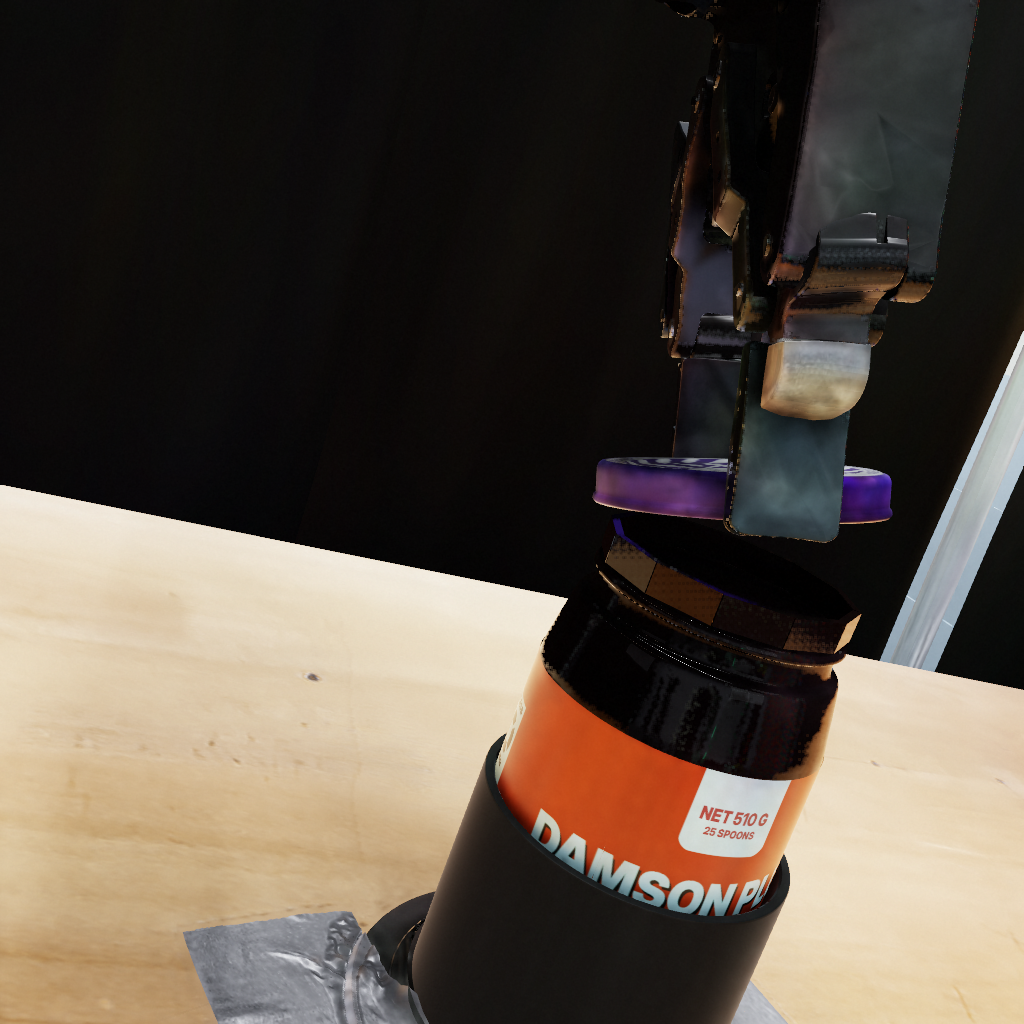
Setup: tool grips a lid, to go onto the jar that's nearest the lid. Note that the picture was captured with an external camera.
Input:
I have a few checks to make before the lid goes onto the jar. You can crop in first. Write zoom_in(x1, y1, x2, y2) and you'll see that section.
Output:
zoom_in(470, 260, 970, 760)
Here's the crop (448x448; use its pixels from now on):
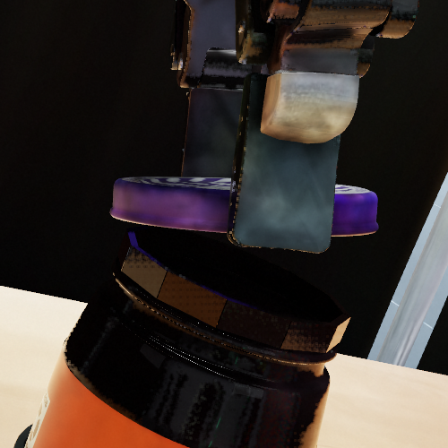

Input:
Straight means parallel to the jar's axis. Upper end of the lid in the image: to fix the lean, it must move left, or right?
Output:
right

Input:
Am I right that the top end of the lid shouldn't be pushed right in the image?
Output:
No

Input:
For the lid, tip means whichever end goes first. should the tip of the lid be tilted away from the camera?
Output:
yes

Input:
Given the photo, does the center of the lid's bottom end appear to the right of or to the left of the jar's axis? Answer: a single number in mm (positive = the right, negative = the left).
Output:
-3.8

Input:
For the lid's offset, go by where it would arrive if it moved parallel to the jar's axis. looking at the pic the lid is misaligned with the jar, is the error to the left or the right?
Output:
to the left

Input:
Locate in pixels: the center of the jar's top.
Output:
[236, 271]

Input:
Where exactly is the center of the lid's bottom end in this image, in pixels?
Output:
[240, 221]

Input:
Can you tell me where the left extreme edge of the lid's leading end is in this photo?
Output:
[111, 213]

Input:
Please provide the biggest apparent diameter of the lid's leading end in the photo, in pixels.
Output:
268 px

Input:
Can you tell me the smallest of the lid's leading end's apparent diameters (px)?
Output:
22 px

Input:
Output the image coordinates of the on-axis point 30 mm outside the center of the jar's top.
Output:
[280, 163]

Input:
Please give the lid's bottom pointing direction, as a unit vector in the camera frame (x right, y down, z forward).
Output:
[-0.04, 0.99, 0.10]

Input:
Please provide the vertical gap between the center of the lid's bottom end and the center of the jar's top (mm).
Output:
12.2 mm

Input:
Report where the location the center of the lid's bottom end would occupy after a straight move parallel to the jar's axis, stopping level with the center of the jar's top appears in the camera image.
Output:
[223, 264]
